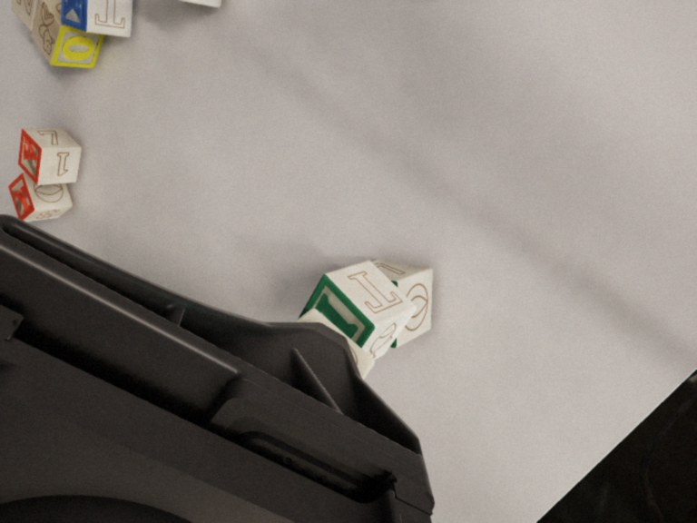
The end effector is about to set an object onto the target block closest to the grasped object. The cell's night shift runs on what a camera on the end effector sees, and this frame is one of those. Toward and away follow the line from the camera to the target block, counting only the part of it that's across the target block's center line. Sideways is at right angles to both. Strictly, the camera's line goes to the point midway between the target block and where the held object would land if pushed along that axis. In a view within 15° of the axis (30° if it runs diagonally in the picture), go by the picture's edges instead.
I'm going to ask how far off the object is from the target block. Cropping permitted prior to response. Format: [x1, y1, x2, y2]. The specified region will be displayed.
[220, 230, 450, 460]
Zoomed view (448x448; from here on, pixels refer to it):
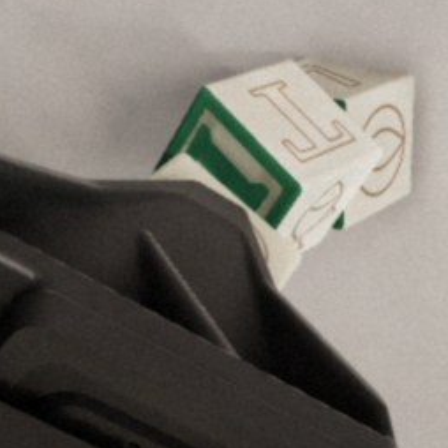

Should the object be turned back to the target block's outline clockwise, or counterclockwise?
counterclockwise

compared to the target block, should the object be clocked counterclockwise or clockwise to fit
counterclockwise

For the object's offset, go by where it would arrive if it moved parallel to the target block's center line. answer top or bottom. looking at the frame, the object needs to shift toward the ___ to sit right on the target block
top

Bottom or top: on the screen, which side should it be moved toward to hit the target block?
top

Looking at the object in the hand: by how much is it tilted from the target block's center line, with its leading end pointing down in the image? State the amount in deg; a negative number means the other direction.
-9

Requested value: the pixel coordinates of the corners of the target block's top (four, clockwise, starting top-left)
x=201, y=83, x=304, y=189, x=234, y=291, x=141, y=186

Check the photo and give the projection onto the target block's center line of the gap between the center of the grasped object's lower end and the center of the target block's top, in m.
0.013 m

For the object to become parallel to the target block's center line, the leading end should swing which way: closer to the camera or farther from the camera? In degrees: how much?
closer, 20 degrees

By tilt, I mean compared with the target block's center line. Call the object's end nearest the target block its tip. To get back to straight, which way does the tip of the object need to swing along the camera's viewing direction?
Toward the camera

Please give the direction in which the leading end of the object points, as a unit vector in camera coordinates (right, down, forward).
[0.28, -0.19, 0.94]

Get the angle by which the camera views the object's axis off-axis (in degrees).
28 degrees

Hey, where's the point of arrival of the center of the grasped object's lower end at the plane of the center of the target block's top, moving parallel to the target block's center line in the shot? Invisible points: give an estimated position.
x=240, y=235

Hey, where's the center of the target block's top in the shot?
x=217, y=188
